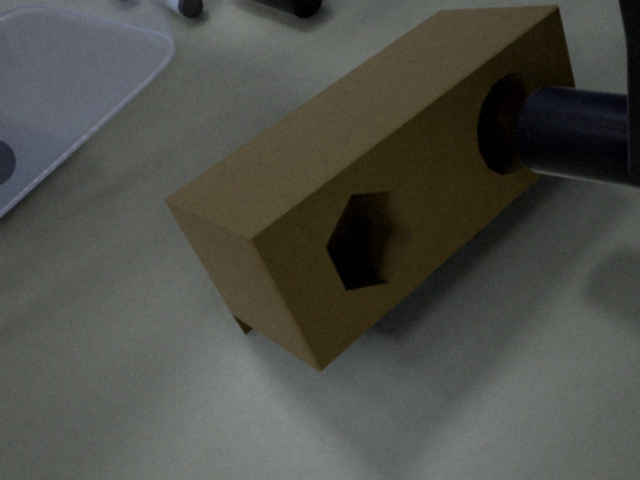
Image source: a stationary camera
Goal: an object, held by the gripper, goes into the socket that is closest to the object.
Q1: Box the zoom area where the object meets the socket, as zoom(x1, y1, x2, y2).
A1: zoom(390, 10, 640, 260)
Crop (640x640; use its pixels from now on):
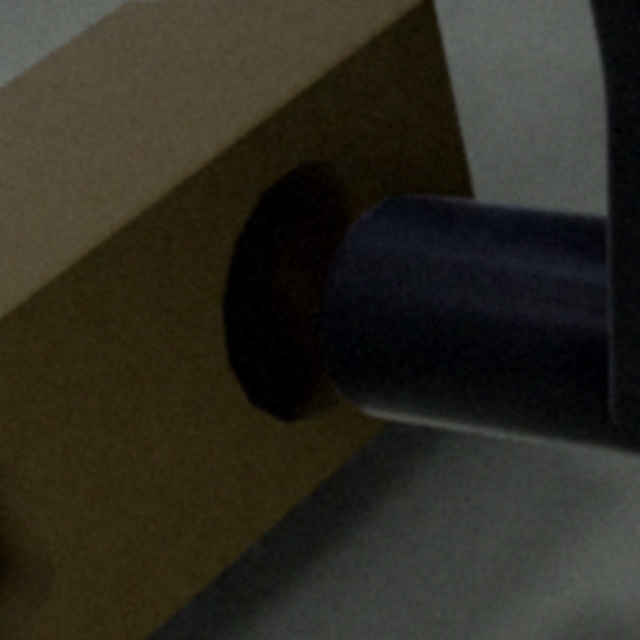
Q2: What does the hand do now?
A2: It's lined up and straight, so guide it straight in.
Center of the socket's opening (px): (313, 293)
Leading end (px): (390, 305)
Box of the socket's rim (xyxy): [223, 160, 395, 420]
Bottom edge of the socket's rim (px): (290, 423)
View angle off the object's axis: 53 deg
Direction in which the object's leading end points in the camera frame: [-0.57, -0.24, 0.79]
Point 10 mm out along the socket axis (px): (408, 305)
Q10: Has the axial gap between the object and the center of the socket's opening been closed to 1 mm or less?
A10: No
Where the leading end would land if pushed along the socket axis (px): (311, 295)
